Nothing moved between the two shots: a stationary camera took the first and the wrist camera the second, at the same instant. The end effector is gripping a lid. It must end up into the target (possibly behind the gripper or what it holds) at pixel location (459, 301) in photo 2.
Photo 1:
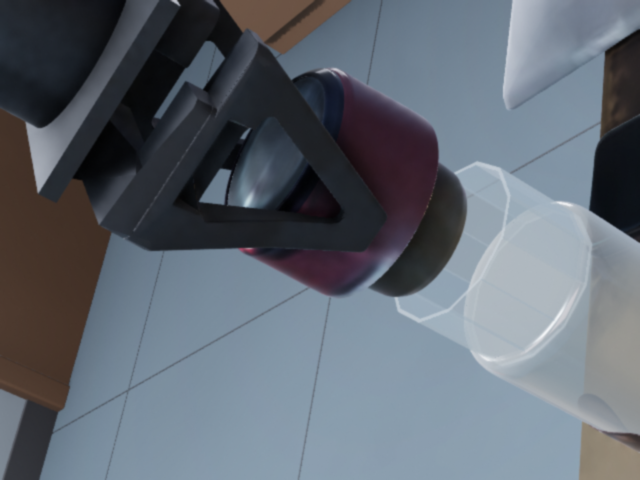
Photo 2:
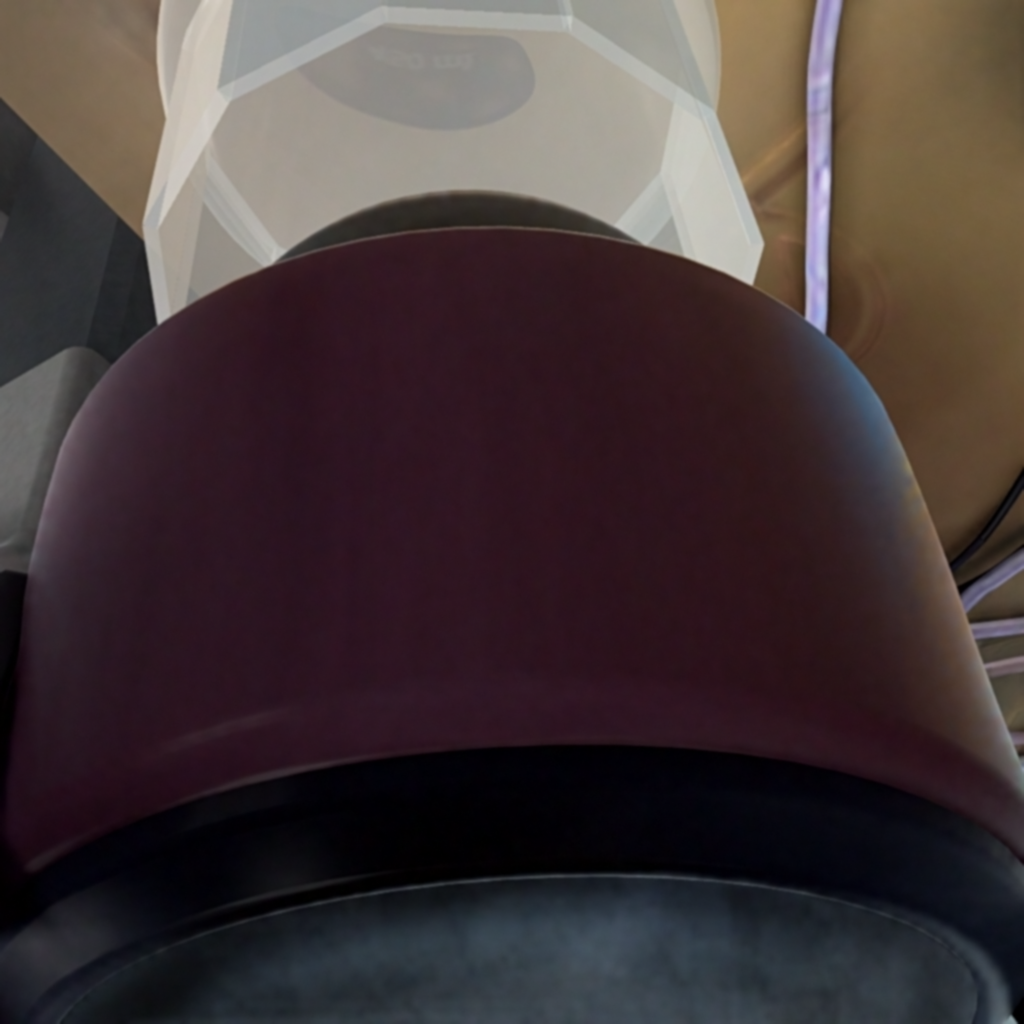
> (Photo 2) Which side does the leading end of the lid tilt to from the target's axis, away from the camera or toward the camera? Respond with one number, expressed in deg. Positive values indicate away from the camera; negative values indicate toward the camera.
0
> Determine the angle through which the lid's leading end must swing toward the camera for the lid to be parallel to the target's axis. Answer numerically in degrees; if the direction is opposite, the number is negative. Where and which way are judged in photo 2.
0
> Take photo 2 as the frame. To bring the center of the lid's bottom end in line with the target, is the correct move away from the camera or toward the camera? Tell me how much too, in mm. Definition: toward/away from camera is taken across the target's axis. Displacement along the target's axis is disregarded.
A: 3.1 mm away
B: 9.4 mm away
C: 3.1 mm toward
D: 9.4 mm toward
C
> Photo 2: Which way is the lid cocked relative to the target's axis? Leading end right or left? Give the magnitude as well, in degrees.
right, 1°
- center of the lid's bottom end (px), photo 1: (425, 237)
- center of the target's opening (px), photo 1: (448, 240)
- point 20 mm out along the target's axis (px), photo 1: (404, 215)
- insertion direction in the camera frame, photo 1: [0.79, 0.43, 0.44]
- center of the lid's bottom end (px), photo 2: (469, 383)
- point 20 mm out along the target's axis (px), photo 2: (469, 437)
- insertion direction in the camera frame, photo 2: [-0.08, -0.73, 0.68]
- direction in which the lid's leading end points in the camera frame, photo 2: [-0.07, -0.74, 0.67]
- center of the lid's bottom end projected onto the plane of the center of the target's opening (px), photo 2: (464, 325)
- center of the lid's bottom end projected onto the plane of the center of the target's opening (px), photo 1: (445, 248)
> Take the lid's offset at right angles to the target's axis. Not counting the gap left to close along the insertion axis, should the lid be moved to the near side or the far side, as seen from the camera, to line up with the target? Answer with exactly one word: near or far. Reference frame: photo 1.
far
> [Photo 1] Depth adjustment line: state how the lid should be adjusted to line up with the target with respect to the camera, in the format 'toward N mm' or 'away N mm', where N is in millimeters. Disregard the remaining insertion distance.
away 0.9 mm
